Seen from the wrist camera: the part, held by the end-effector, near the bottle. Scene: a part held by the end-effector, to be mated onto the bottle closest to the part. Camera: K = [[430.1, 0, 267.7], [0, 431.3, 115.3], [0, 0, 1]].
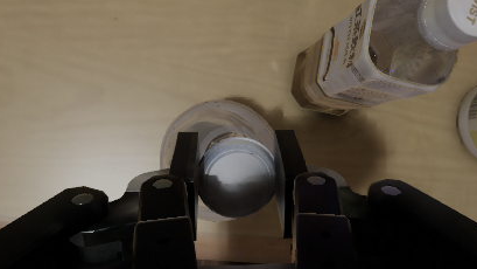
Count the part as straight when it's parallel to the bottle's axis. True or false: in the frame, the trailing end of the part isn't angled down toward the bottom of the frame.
False

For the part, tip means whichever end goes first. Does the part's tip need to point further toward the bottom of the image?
Yes

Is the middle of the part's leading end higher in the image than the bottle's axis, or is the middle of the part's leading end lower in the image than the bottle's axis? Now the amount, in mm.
4.7 mm lower

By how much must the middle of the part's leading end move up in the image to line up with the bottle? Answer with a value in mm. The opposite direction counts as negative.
4.7
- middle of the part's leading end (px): x=237, y=175
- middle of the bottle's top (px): x=233, y=161
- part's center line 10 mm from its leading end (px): x=238, y=180
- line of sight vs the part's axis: 8.4°
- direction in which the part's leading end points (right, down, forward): [-0.10, 0.00, 0.99]

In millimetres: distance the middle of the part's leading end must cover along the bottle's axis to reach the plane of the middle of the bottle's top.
Hard to tell from nearly end-on: roughly 20 to 40 mm. A look from the side would settle it.
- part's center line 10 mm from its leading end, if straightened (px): x=241, y=177
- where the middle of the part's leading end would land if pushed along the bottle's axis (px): x=227, y=172
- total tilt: 8.0°
